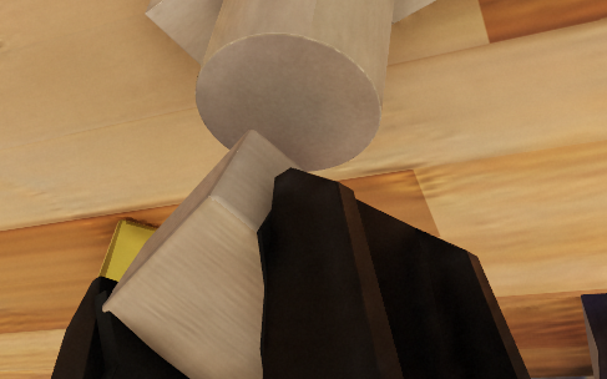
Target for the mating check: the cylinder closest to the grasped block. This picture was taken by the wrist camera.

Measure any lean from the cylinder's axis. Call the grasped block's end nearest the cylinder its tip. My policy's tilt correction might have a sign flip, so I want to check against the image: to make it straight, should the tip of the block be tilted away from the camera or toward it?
The tip should be tilted toward the camera.
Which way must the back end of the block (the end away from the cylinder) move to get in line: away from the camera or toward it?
Away from the camera
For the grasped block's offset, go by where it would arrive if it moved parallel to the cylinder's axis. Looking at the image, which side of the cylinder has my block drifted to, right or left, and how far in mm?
Right, 3.8 mm
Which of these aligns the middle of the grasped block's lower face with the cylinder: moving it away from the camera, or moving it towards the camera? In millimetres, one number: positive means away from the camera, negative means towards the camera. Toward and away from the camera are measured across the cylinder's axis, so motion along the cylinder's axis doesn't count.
-2.5
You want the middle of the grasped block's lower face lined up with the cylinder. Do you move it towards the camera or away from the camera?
Towards
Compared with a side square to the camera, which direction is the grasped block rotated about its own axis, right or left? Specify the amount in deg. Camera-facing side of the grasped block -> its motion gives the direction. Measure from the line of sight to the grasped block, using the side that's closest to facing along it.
Right, 17°
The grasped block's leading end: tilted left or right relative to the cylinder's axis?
Right
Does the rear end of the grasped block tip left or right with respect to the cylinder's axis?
Left
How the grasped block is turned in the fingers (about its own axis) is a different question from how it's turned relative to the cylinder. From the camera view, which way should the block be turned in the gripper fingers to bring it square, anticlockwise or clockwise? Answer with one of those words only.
clockwise
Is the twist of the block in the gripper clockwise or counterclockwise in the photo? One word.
counterclockwise
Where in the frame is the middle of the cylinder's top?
(286, 109)
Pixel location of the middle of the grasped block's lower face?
(281, 258)
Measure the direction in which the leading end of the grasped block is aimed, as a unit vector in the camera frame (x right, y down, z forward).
[0.35, -0.58, 0.73]
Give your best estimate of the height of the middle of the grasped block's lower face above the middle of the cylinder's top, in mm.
25.8 mm
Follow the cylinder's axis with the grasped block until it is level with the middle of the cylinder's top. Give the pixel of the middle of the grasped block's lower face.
(307, 125)
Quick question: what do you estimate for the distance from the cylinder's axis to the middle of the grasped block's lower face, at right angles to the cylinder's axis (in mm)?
4.5 mm
